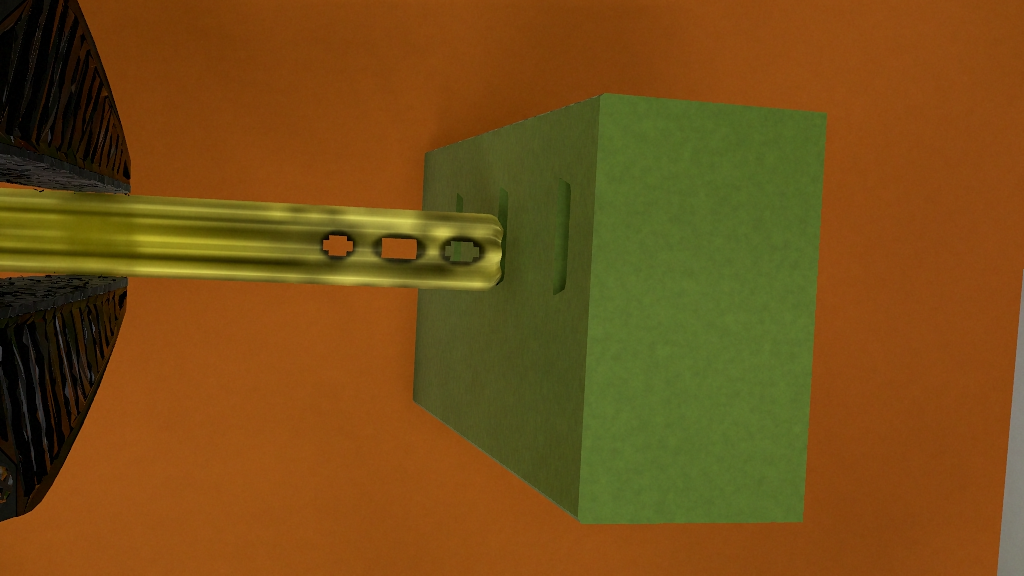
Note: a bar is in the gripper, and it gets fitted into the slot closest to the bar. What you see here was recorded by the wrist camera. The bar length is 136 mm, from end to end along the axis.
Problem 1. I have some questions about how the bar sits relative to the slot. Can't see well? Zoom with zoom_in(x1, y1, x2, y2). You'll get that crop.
zoom_in(220, 40, 690, 510)
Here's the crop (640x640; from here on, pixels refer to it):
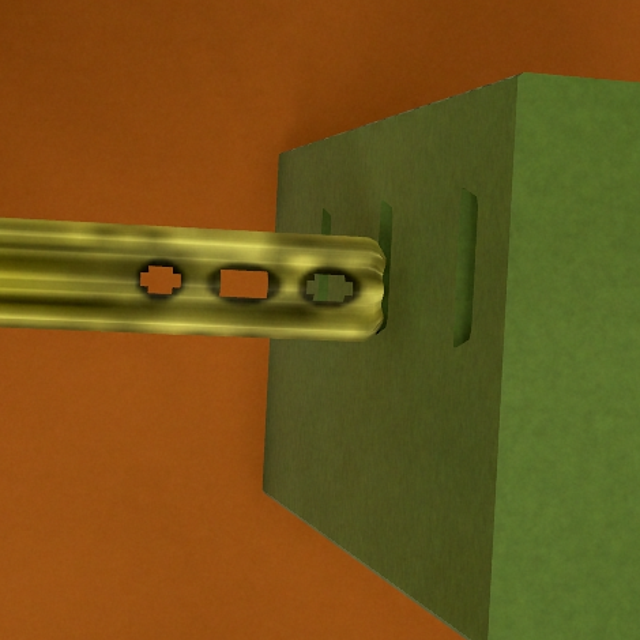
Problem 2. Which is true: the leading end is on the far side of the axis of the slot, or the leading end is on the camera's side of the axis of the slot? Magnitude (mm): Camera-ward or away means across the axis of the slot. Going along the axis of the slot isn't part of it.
camera's side, 10 mm
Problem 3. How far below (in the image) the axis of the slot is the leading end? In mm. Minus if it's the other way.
3
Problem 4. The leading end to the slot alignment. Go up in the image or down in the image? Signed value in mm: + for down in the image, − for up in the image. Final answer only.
-3
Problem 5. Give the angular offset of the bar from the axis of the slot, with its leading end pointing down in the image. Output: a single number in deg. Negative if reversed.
0
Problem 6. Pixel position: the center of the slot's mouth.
(383, 267)
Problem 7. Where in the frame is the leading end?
(383, 290)
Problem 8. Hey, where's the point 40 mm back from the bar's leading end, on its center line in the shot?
(67, 275)
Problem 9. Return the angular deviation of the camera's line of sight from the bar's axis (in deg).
78°
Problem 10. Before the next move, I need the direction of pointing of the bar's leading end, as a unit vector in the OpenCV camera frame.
[0.97, 0.04, 0.22]
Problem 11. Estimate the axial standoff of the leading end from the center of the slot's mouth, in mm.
3 mm
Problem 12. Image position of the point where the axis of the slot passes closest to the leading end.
(364, 266)
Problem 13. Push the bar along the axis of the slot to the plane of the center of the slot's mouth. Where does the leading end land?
(402, 291)
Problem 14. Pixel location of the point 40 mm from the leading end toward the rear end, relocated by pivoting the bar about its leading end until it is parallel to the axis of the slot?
(67, 274)
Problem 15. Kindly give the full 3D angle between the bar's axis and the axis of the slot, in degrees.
2°
